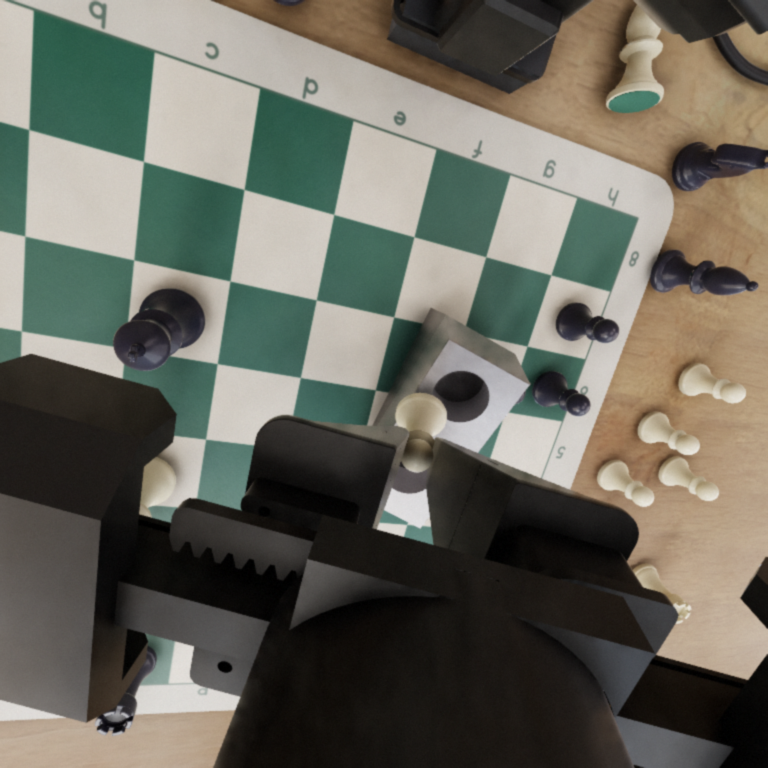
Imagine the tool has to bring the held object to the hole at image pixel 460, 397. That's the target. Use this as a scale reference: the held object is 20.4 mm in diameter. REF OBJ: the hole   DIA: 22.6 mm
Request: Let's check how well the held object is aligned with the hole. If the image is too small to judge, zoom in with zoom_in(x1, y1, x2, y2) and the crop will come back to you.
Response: zoom_in(320, 290, 530, 500)
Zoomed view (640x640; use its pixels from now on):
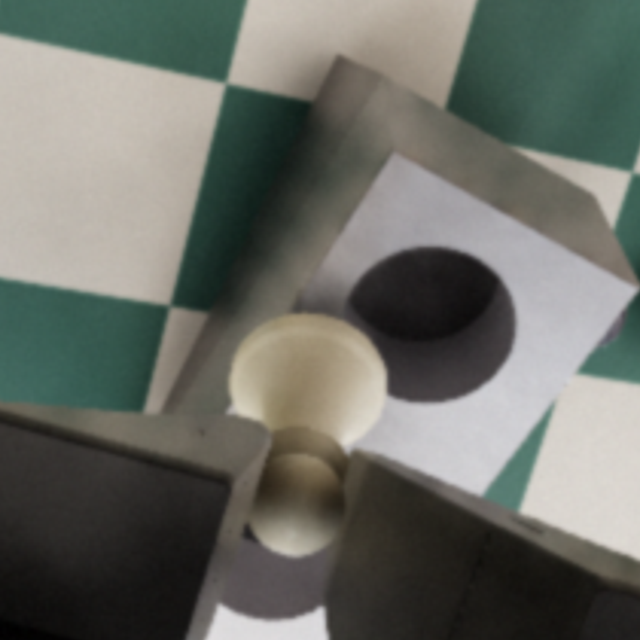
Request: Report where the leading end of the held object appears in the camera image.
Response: (308, 375)
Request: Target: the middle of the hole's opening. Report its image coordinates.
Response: (428, 327)
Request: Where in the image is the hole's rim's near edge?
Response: (426, 246)
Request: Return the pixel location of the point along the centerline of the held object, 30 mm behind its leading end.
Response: (293, 523)
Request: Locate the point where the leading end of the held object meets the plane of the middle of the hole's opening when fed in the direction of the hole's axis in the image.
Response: (309, 369)
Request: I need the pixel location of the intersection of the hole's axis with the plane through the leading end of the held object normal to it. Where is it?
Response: (429, 332)
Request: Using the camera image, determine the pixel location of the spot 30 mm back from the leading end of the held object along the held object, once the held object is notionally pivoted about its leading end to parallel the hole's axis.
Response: (303, 495)
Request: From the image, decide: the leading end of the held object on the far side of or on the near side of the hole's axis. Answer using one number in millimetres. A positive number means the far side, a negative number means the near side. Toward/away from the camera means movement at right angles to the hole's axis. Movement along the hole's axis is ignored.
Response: +6
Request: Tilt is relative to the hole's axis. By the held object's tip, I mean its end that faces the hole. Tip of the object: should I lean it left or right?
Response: Left.
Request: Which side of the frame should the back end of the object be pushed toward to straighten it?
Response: Right
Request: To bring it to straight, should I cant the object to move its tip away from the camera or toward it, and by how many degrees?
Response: Tip away from the camera, 7°
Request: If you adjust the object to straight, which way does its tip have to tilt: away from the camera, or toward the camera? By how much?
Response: Away from the camera, 7 degrees
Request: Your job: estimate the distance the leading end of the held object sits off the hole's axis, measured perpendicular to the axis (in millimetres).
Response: 17 mm
